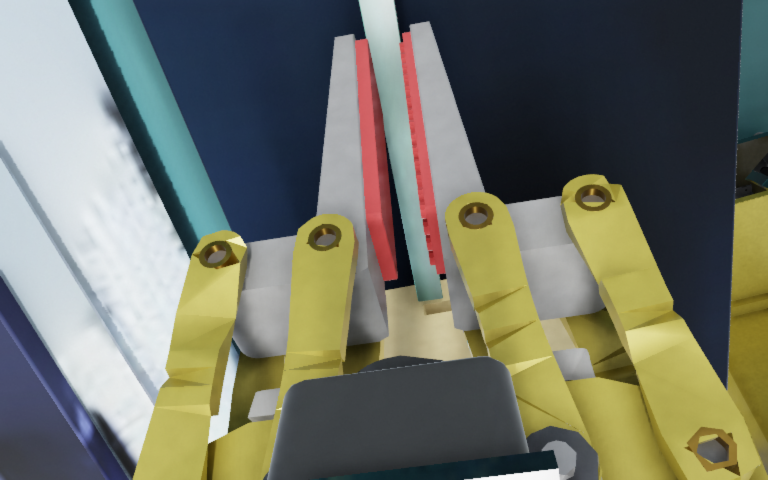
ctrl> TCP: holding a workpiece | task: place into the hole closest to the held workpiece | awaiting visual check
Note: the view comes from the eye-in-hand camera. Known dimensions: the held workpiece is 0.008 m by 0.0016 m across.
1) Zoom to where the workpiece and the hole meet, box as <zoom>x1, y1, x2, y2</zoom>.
<zoom>380, 240, 480, 340</zoom>
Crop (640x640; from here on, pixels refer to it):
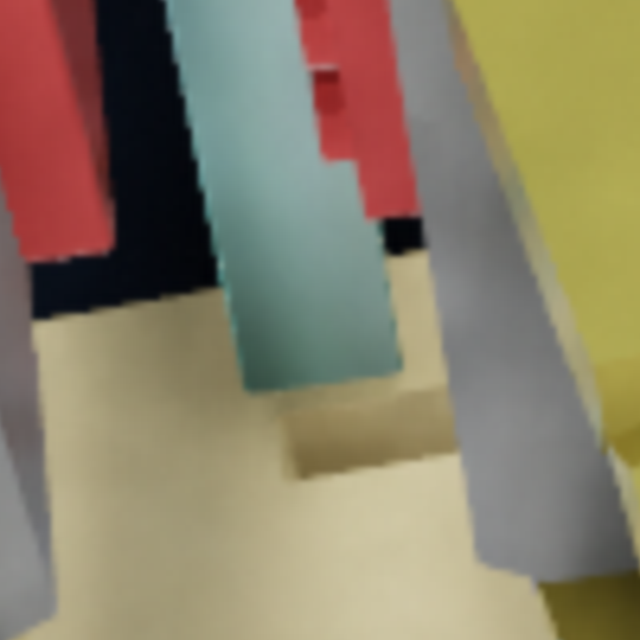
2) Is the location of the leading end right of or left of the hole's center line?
left
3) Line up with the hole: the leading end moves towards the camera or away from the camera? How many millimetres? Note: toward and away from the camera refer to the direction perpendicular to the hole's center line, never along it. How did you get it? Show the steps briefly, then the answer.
Leading end at (323,375), hole at (383,430)
Gap along the axis ≈ 1.3 mm
Pushed straight in, it lands at (327,388)
Its miss has a component of 57.1 px away from the camera
Scale that way ≈ 16.95 px/mm
Offset = 57.1 / 16.95 = 3.4 mm
Answer: 3.4 mm towards
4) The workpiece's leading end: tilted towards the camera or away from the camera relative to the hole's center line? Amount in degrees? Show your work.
If it were straight, the workpiece would be seen about 34° from end-on
It's seen about 45° from end-on
Its rear end leans 45 - 34 = 11° away from the camera, so its leading end points towards the camera
Answer: 11° towards
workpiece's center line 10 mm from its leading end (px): (296,229)
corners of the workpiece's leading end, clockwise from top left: (242,374), (402,352), (405,375), (244,397)
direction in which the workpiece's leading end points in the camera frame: [0.17, 0.76, 0.63]
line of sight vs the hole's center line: 33°
